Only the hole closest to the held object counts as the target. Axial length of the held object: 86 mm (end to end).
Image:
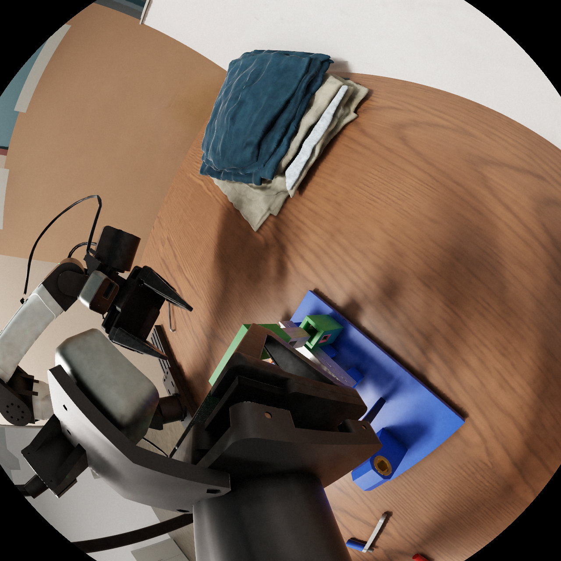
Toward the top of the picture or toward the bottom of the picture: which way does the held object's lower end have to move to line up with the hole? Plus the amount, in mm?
4 mm up

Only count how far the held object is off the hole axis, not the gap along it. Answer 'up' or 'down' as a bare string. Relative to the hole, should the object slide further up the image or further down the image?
up

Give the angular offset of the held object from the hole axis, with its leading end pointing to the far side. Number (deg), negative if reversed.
5

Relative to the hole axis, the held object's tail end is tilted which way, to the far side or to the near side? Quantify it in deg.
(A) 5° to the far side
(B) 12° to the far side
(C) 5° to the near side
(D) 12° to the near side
C

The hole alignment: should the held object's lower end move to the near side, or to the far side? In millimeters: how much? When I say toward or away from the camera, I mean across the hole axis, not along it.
2 mm to the far side

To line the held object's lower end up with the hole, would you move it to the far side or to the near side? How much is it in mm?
2 mm to the far side

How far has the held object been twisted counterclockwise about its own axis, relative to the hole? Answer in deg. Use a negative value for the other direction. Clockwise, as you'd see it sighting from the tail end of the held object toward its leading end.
0
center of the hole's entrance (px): (308, 332)
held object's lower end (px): (303, 336)
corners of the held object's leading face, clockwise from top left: (303, 328), (311, 335), (304, 344), (296, 337)
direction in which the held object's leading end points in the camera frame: [0.55, 0.14, 0.82]
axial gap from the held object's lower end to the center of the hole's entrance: 13 mm
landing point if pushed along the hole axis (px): (310, 335)
